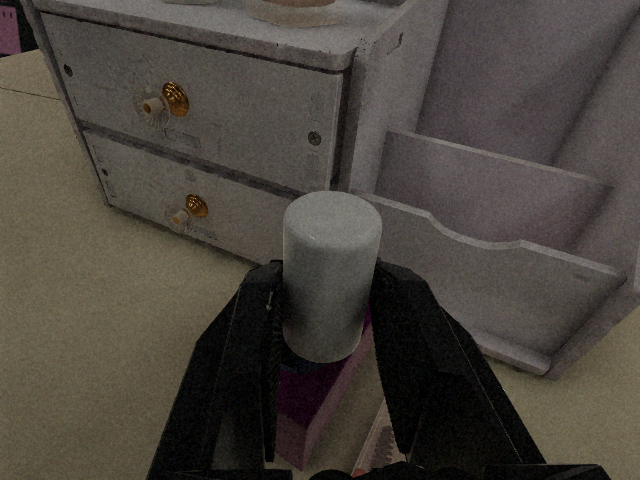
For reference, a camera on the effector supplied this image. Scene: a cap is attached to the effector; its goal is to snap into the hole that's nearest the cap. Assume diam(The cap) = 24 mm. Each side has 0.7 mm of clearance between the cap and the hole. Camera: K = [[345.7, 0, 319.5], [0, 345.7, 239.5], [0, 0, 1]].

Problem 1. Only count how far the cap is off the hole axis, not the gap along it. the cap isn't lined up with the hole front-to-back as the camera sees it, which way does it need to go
back, away from the camera

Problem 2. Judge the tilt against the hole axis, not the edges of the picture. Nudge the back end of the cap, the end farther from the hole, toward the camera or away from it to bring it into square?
Toward the camera

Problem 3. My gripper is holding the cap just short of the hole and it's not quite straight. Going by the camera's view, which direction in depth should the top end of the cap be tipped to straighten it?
Toward the camera

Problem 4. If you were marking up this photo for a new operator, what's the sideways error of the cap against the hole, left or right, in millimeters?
Right, 6.9 mm

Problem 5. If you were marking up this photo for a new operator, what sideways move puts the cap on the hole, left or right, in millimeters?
Left, 6.9 mm
